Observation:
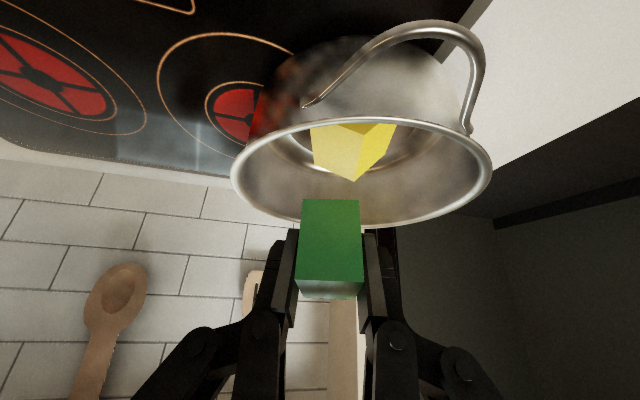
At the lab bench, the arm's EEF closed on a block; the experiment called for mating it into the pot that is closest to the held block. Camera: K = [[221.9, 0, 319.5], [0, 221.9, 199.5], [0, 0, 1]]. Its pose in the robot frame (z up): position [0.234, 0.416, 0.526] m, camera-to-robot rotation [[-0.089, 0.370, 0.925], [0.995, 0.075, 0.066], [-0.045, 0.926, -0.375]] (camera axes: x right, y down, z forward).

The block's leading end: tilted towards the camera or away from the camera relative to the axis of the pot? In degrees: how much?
11° away

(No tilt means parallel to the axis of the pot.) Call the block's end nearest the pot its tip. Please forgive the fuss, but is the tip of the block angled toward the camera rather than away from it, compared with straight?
No

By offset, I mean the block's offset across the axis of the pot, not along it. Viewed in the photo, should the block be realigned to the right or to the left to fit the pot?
Right

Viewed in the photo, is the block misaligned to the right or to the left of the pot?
Left

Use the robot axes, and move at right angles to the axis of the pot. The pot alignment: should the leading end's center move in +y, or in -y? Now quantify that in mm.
9.8 mm +y

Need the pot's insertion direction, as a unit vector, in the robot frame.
[0.00, 0.00, -1.00]

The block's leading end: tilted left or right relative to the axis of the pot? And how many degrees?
1° left

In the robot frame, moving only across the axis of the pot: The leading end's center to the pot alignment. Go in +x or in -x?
-x

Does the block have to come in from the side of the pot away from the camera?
Yes

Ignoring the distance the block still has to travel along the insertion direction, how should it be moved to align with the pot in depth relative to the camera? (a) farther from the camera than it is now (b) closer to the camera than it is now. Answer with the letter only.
b

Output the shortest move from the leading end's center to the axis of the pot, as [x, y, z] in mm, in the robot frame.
[-6.2, 9.8, 0.0]

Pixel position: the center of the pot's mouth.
(351, 199)

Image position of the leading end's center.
(330, 218)

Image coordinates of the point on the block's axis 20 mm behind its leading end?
(329, 254)

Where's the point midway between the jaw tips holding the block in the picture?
(329, 253)

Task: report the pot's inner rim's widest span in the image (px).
247

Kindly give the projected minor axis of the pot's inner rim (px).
103

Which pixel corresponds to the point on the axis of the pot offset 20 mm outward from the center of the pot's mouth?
(351, 236)

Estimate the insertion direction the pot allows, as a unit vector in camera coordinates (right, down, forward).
[0.05, -0.93, 0.37]

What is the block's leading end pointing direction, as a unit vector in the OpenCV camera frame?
[0.05, -0.83, 0.55]

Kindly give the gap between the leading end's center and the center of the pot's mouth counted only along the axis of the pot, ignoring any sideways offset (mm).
9.3

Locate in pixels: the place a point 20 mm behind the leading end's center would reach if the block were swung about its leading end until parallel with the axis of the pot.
(329, 256)

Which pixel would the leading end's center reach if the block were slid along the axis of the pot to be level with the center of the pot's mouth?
(331, 202)

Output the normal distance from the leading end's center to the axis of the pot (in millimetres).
11.7
